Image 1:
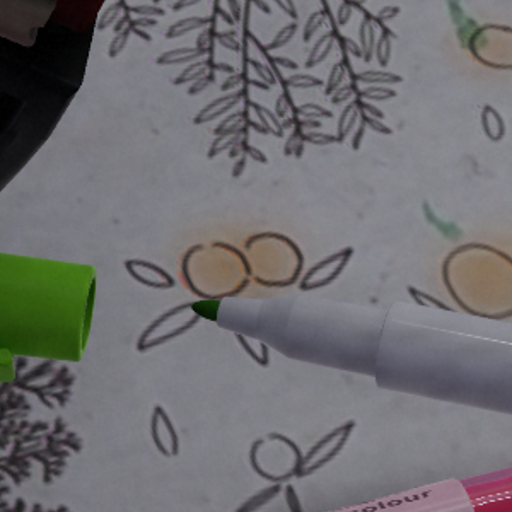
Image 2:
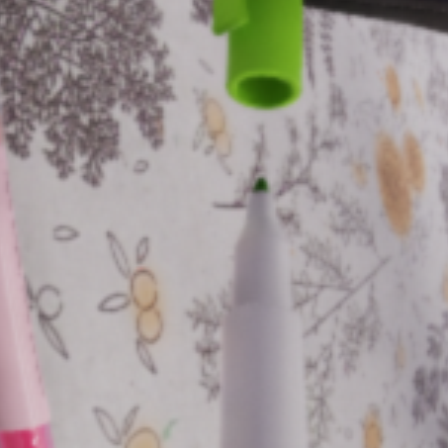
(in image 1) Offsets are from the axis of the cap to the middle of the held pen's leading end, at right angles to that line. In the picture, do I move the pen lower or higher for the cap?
Move it lower in the picture.
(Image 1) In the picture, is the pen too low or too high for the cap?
It's too high in the picture.
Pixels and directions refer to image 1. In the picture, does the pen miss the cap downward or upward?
It misses upward in the picture.
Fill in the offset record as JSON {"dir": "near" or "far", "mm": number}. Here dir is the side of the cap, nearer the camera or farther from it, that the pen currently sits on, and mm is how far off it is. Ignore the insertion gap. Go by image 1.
{"dir": "far", "mm": 5}
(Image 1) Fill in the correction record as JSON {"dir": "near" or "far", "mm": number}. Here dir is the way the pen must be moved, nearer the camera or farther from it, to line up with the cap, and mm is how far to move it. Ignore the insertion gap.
{"dir": "near", "mm": 5}
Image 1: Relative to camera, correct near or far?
Near
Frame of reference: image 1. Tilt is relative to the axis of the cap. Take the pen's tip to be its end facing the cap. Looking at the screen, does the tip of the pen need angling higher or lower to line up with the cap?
Lower
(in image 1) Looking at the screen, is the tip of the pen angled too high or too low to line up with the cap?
Too high
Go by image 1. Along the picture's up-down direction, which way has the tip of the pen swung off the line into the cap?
Upward
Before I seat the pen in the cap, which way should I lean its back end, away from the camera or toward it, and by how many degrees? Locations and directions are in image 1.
Away from the camera, by 12.1 degrees.
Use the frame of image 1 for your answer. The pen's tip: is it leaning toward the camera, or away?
away
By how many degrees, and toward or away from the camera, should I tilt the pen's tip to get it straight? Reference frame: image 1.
12.1 degrees, toward the camera.
